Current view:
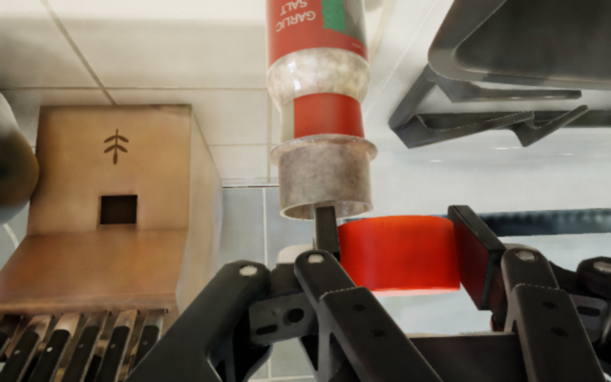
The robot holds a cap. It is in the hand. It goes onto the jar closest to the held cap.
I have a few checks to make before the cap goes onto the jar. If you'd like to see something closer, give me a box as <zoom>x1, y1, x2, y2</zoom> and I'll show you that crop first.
<zoom>210, 22, 570, 382</zoom>
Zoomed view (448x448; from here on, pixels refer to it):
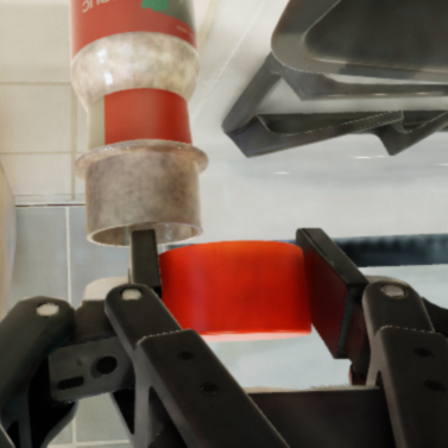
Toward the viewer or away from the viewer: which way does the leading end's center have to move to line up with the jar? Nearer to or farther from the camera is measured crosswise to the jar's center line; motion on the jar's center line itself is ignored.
Away
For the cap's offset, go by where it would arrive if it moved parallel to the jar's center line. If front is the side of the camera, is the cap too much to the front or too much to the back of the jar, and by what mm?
Too much to the front, 11 mm.
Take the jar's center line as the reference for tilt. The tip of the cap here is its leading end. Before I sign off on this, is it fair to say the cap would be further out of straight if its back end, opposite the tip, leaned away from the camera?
No
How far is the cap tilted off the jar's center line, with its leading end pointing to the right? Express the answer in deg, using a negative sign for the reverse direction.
1
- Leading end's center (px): (226, 256)
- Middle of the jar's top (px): (145, 235)
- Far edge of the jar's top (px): (149, 246)
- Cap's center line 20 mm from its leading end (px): (232, 325)
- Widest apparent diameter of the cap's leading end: 149 px
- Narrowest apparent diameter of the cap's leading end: 28 px
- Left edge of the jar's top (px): (87, 239)
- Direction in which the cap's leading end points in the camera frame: [-0.03, -0.96, 0.27]
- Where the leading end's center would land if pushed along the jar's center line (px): (223, 222)
